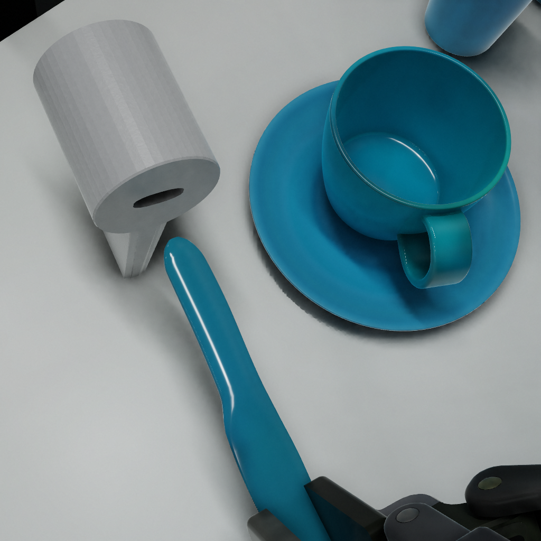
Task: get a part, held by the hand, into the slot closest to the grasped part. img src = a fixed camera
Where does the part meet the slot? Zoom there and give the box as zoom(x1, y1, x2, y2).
zoom(70, 150, 310, 390)
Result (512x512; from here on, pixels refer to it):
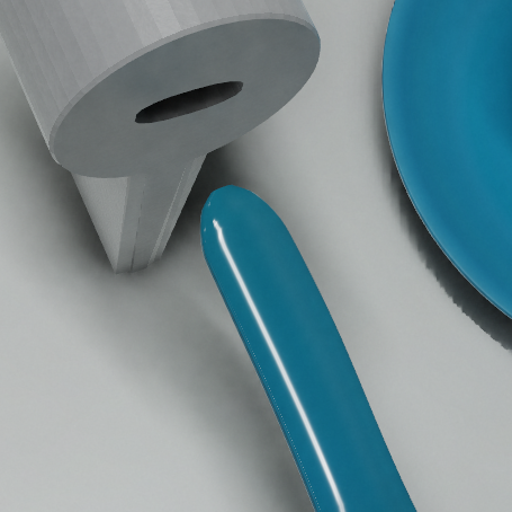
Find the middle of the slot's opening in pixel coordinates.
[189, 102]
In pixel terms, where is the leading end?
[221, 189]
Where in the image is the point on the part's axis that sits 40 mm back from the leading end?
[349, 473]
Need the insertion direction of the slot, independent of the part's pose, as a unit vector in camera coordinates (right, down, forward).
[-0.43, -0.86, 0.27]
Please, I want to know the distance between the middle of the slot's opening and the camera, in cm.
21.8 cm
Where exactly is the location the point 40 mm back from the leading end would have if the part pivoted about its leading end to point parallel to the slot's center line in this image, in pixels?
[351, 467]
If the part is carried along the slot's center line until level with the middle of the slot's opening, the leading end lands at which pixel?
[189, 120]
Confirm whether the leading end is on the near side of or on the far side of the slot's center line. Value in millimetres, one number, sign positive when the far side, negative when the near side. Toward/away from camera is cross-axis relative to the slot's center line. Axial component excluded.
5
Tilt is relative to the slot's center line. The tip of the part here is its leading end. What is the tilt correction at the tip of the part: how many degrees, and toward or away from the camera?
8° away from the camera
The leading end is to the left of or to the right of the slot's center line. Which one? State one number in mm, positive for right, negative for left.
-1
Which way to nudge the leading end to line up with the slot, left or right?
Right
